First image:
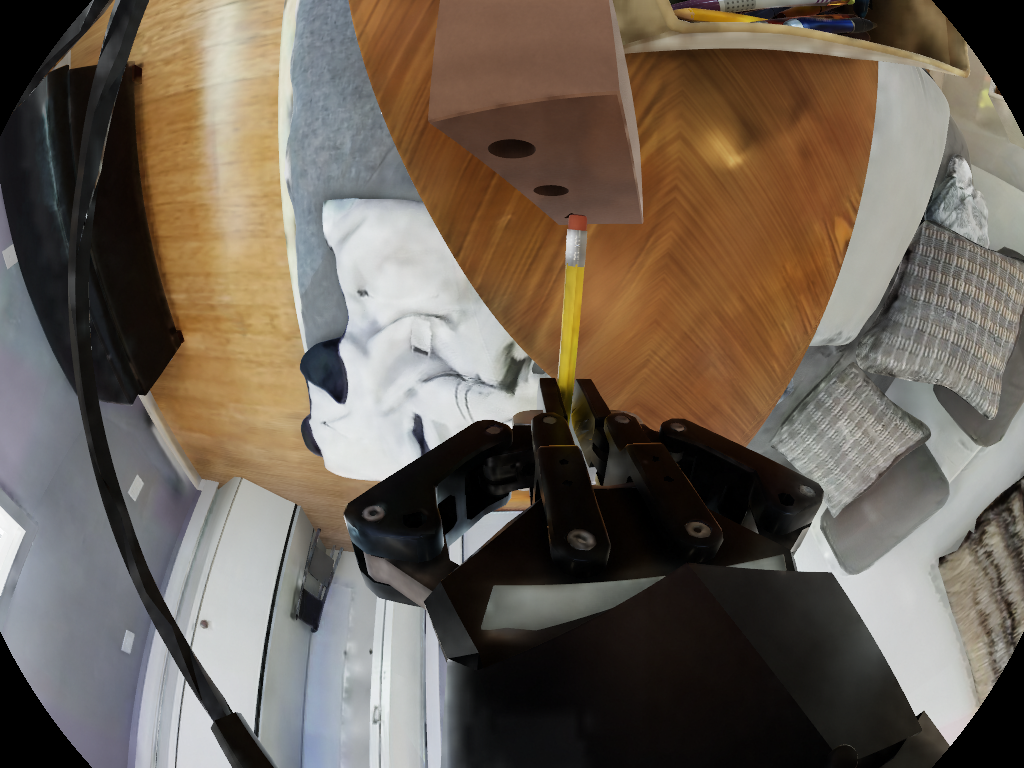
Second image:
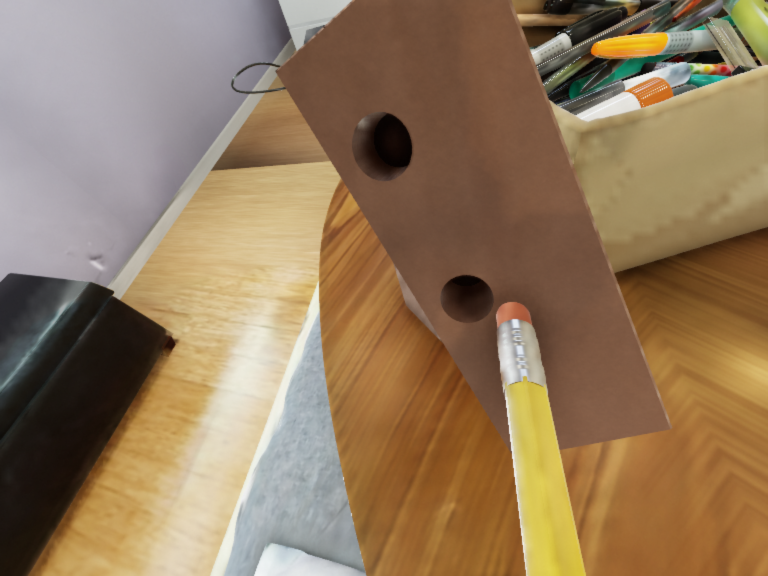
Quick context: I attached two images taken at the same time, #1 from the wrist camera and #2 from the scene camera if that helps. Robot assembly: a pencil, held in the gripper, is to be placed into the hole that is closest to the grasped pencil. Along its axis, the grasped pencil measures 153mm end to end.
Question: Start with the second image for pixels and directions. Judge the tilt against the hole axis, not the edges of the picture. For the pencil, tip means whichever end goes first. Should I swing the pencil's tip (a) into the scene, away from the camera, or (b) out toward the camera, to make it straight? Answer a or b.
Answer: a
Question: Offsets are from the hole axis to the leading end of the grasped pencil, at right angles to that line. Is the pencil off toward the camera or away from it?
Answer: toward
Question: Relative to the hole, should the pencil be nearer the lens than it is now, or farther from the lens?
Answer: Farther
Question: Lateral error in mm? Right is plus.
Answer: 9.5 mm
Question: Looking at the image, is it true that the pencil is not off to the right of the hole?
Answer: No
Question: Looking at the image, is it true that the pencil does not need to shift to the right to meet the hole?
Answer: Yes
